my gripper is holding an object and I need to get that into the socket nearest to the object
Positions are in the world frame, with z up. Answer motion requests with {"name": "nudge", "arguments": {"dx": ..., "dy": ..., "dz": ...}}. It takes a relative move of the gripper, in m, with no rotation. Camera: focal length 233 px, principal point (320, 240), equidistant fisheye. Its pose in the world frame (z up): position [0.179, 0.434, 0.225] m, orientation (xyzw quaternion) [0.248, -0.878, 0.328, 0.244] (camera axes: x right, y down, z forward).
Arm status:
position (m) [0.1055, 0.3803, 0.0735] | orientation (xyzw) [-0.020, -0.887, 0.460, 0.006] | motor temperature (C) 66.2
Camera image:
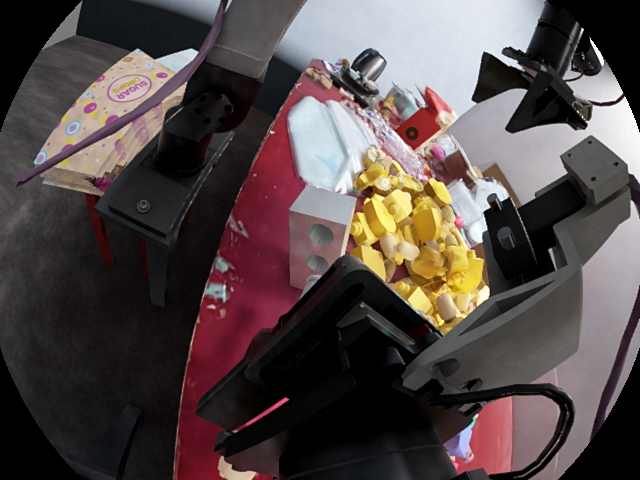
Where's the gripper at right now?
[0.1055, 0.3803, 0.0735]
